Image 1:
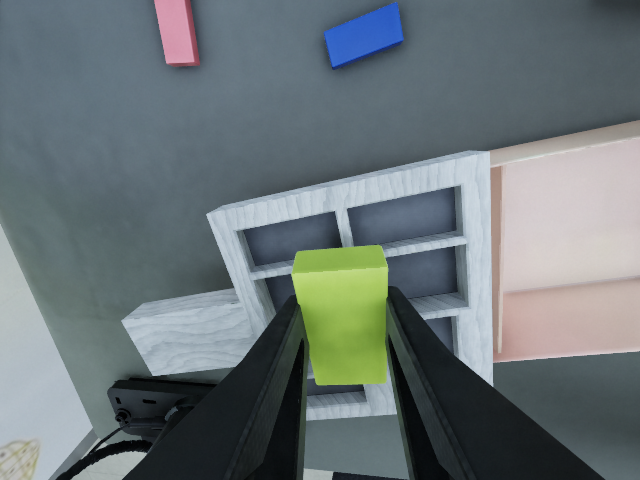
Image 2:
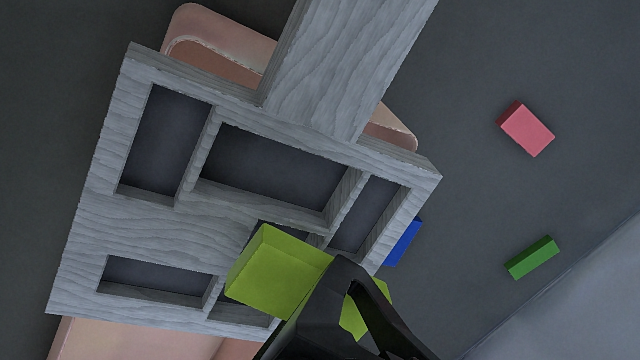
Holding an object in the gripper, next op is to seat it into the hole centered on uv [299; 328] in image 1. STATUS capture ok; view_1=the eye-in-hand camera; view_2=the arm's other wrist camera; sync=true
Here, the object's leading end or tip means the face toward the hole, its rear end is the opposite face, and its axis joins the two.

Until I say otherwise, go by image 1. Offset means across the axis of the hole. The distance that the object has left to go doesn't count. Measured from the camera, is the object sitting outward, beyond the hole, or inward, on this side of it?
Inward
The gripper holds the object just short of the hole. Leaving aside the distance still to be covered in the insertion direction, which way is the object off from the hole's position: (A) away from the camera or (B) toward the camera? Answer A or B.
B
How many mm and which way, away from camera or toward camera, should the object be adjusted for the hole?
29.1 mm away from the camera.
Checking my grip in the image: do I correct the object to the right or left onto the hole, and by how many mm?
Left, 18.2 mm
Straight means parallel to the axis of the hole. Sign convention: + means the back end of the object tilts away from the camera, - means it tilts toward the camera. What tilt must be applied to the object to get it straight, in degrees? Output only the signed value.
-10
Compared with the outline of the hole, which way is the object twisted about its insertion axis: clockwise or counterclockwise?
It's twisted clockwise.
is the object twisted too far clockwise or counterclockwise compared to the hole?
clockwise
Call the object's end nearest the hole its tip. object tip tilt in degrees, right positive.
-4
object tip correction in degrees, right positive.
4
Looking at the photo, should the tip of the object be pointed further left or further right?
It should be pointed further right.
